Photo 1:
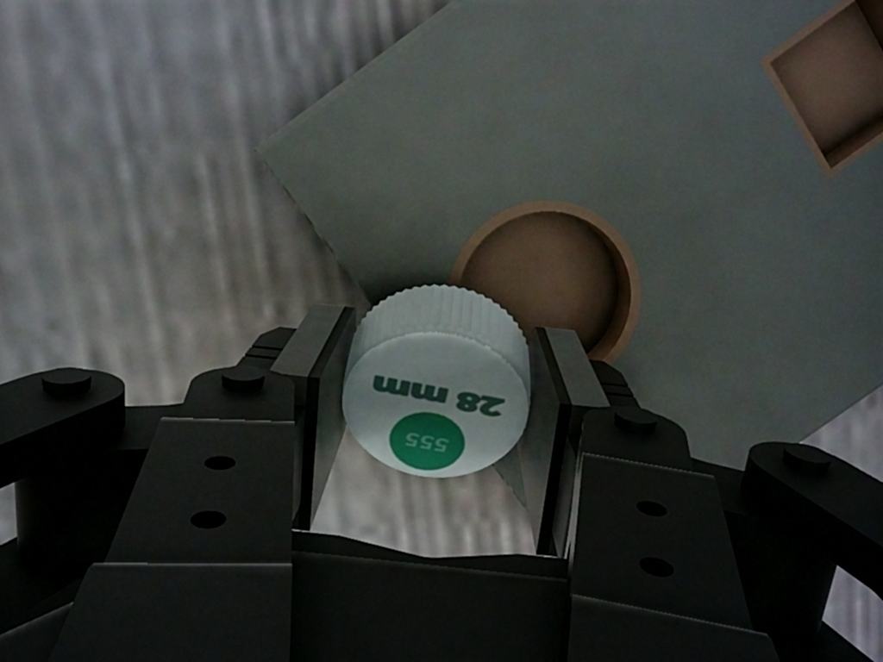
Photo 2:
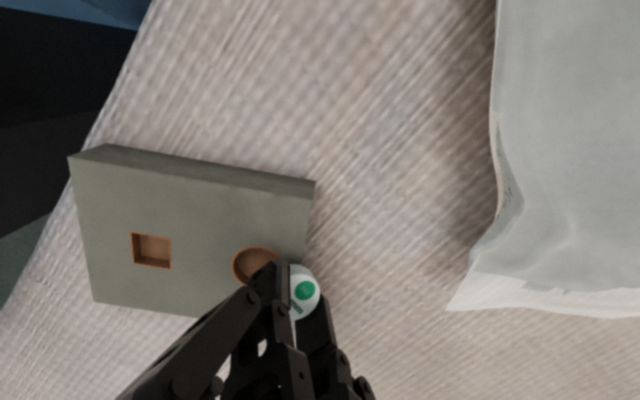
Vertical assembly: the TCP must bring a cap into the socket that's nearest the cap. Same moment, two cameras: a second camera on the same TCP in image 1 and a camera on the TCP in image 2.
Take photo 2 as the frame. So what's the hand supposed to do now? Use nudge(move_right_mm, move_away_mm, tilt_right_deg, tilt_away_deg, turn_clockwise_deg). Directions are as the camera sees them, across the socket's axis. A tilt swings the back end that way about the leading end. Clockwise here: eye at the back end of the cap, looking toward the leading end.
nudge(-21.7, -1.9, -17, 15, 0)
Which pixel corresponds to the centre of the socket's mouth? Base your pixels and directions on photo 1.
(545, 300)
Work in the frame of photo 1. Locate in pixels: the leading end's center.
(439, 361)
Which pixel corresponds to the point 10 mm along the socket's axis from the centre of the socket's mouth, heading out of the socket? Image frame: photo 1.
(557, 310)
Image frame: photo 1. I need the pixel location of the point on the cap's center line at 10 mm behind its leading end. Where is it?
(436, 397)
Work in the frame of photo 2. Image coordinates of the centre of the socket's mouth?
(258, 269)
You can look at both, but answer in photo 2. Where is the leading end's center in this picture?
(290, 287)
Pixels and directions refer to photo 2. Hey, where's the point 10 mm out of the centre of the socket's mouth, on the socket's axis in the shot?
(254, 279)
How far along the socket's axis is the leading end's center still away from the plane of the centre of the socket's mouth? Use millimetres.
6.9 mm
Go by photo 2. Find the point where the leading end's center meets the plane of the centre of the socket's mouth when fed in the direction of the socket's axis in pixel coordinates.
(291, 279)
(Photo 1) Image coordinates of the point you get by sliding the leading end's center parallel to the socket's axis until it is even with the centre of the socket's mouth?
(436, 352)
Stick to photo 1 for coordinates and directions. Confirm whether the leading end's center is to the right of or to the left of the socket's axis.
left
